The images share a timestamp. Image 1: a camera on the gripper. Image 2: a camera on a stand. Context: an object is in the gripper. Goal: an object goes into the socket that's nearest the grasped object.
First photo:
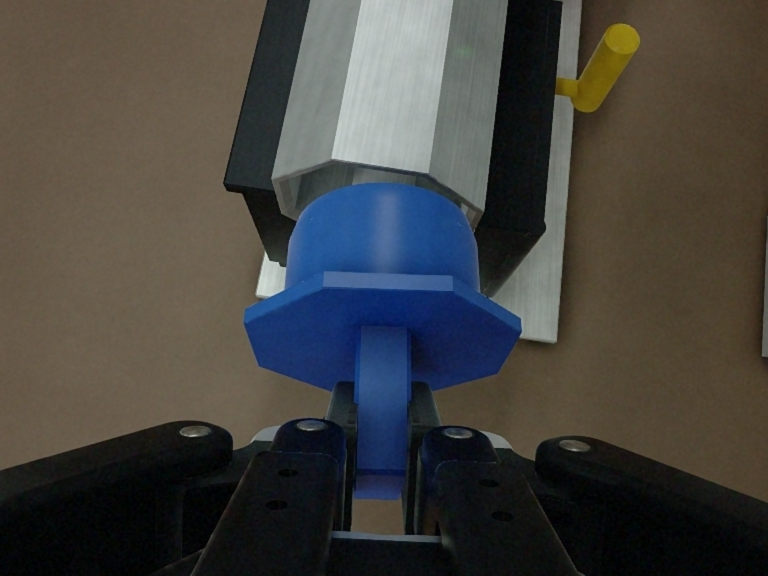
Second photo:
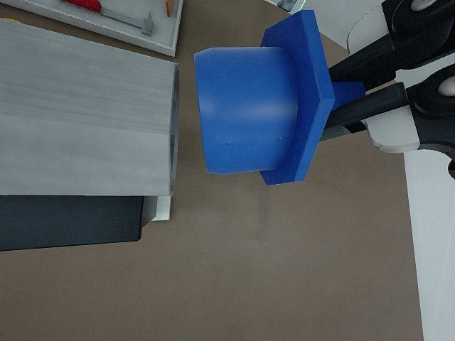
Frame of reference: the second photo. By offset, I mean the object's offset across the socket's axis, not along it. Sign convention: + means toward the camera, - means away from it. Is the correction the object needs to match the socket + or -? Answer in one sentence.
The correction is -.

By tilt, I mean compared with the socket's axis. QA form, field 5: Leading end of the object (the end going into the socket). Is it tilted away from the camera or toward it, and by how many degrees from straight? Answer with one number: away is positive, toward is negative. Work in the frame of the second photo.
8°

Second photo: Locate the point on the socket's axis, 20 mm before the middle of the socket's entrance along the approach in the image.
(215, 140)

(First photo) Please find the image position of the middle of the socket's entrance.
(376, 213)

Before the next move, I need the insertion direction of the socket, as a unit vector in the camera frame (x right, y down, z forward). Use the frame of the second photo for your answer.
[-0.95, -0.06, -0.29]

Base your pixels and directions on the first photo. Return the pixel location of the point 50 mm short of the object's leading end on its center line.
(379, 420)

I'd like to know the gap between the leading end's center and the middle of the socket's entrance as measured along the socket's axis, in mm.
11.0 mm

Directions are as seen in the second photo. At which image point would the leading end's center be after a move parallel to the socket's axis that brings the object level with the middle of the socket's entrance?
(175, 116)

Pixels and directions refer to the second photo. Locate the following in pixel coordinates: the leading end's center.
(202, 120)

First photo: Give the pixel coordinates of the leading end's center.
(383, 234)

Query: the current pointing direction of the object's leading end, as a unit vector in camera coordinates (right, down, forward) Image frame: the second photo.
[-0.99, 0.10, -0.11]

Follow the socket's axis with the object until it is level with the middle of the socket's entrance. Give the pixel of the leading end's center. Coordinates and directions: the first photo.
(389, 197)

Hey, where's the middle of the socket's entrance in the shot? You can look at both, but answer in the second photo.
(175, 135)

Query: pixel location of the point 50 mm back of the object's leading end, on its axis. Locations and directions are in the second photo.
(308, 114)

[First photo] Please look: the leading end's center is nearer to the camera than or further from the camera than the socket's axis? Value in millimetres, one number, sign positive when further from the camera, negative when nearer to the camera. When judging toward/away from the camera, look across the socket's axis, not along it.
-12.5

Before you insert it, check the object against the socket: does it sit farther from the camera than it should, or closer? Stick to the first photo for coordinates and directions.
Closer

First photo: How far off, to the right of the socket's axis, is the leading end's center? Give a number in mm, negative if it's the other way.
2.9

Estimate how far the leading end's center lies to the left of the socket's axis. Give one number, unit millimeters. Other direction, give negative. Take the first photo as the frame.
-2.9

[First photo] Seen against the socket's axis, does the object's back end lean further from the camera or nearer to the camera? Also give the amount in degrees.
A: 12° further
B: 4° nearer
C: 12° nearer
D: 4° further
C

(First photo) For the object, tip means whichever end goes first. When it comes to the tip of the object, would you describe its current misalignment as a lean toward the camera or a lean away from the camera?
Away
